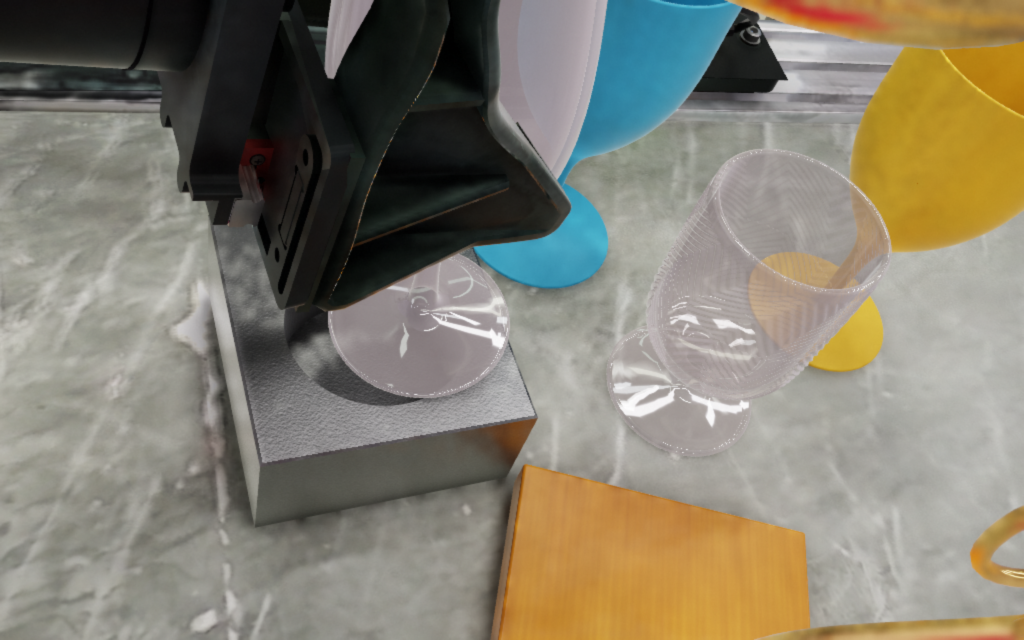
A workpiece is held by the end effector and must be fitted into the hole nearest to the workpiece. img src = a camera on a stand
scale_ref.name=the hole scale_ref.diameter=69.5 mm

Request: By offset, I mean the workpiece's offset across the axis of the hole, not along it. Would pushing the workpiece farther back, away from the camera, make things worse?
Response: Yes
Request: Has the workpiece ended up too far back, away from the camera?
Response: Yes
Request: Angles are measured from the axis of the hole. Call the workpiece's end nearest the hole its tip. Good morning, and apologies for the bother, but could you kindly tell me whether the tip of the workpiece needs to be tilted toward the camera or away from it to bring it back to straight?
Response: Toward
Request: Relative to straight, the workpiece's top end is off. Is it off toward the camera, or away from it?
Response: toward
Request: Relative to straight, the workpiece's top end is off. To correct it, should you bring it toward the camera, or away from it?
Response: away
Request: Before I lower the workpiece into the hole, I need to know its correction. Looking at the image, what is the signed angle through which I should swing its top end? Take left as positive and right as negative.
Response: -4.0°
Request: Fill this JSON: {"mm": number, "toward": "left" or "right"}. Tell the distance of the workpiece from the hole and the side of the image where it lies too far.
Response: {"mm": 14.4, "toward": "right"}
